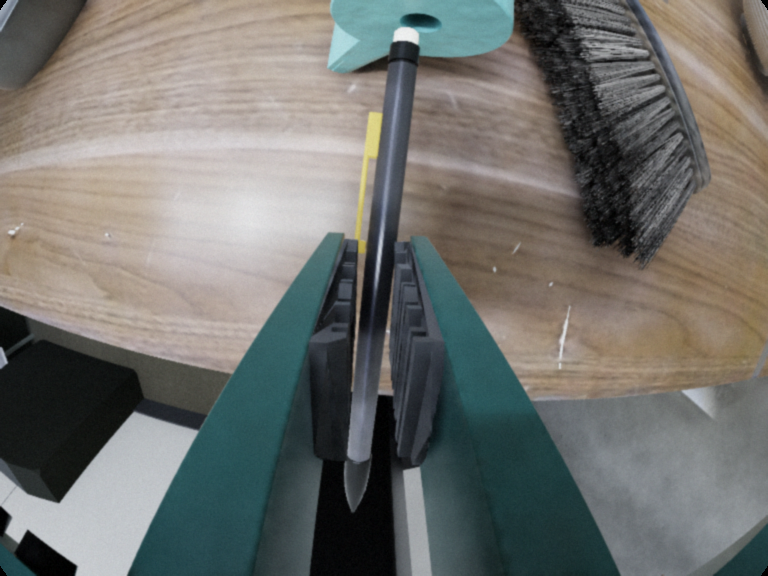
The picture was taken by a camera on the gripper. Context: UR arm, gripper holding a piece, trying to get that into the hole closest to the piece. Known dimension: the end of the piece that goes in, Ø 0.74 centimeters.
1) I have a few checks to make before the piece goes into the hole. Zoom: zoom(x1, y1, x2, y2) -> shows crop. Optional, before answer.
zoom(330, 0, 470, 140)
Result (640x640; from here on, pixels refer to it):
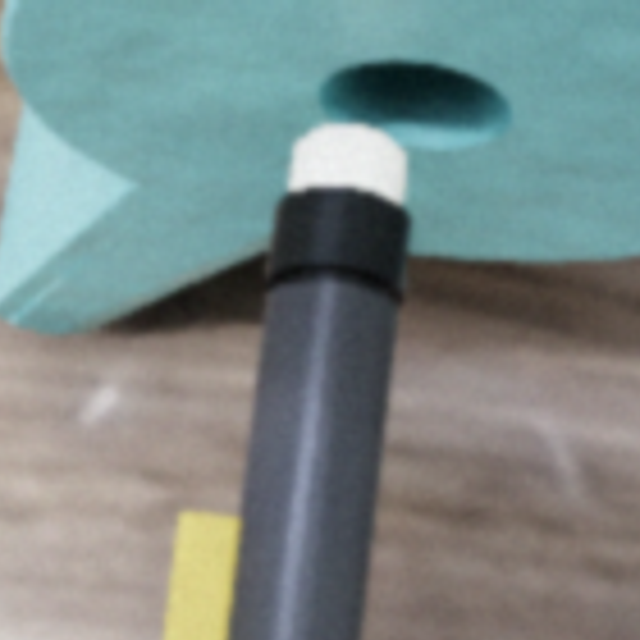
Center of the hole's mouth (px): (415, 107)
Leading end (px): (352, 144)
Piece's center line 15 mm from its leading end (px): (324, 373)
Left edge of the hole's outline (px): (317, 95)
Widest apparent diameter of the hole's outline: 196 px
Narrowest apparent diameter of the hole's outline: 85 px
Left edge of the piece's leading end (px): (295, 138)
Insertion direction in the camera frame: [0.12, -0.95, -0.30]
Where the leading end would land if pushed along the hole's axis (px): (358, 101)

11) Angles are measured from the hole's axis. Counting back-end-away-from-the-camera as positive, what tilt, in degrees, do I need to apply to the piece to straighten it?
3 degrees

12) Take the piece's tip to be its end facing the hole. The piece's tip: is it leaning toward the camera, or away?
away

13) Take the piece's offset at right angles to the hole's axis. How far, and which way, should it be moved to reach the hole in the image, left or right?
3 mm right

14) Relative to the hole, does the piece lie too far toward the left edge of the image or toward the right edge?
It lies too far toward the left edge.

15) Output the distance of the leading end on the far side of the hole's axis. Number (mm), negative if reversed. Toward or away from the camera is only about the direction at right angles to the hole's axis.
0
